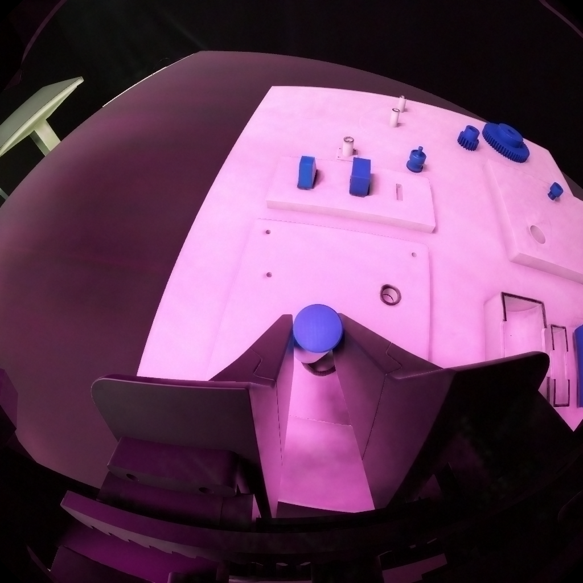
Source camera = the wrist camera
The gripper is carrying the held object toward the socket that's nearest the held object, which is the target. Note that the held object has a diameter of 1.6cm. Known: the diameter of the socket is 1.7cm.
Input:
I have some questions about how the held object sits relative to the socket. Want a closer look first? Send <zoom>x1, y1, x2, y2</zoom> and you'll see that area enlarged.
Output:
<zoom>260, 270, 370, 380</zoom>
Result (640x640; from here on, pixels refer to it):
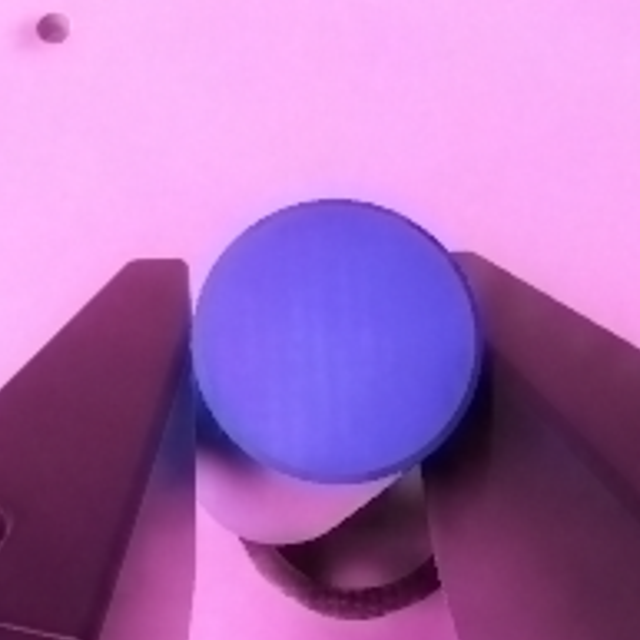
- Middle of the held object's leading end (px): (278, 450)

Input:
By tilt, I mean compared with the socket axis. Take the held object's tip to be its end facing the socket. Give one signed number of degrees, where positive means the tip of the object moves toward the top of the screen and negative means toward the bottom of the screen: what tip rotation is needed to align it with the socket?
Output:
-5

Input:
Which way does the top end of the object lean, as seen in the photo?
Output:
Right

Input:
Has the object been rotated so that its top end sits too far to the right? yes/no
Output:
yes
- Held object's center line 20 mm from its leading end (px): (296, 416)

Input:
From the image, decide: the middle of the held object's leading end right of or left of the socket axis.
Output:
Left
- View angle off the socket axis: 11 degrees

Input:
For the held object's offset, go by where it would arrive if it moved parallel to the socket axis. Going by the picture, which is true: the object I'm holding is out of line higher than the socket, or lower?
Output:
higher

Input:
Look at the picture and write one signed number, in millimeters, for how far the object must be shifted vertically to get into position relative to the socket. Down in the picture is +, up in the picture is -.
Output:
+3.2 mm
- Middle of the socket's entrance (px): (356, 489)

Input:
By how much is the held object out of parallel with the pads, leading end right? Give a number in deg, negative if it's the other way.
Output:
0
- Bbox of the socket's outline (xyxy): [256, 393, 456, 588]

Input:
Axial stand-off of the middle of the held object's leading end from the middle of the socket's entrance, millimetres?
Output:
Unclear from nearly end-on: roughly 0 to 6 mm. A side view would settle it.
